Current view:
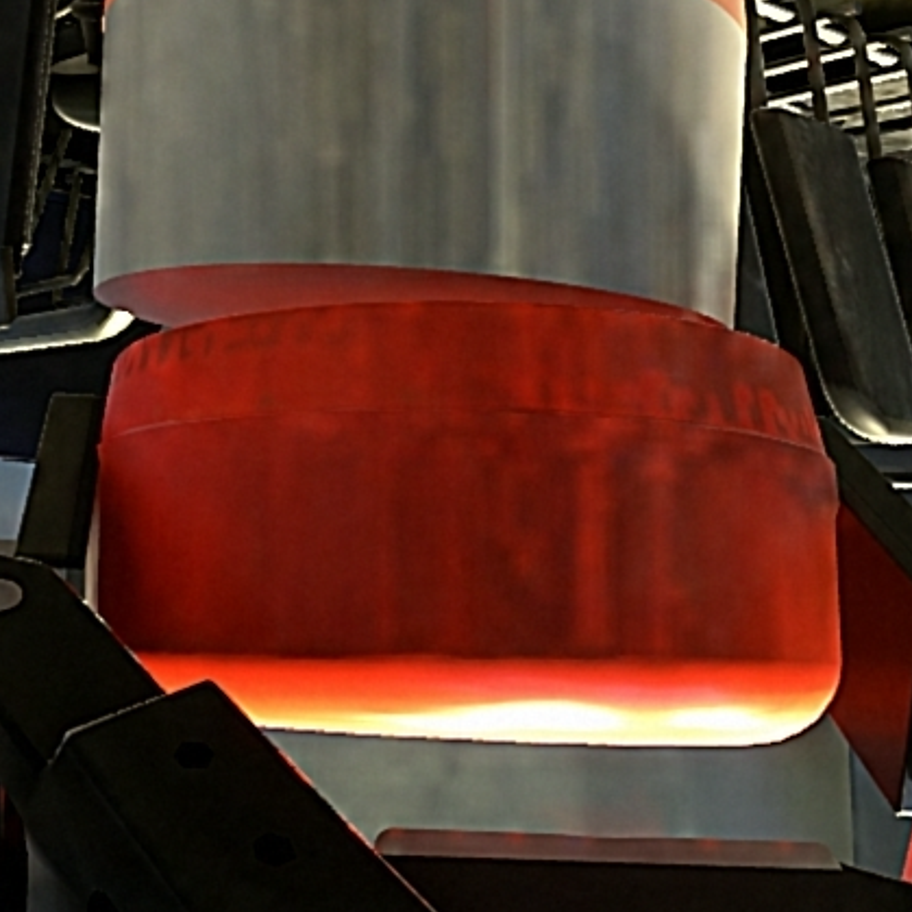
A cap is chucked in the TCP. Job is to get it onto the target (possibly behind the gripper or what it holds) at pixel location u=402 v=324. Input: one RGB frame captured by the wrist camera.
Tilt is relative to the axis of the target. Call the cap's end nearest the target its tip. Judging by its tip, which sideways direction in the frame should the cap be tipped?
Right
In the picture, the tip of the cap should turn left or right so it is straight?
right
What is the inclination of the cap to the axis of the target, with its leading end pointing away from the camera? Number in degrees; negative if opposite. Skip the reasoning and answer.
4
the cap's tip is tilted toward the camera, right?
no
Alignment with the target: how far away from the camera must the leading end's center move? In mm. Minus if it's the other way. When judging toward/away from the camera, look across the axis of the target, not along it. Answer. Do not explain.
-4
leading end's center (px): (445, 378)
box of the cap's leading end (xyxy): [113, 298, 803, 429]
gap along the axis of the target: 5 mm
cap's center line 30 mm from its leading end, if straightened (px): (434, 674)
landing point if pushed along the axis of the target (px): (447, 333)
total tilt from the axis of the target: 6°
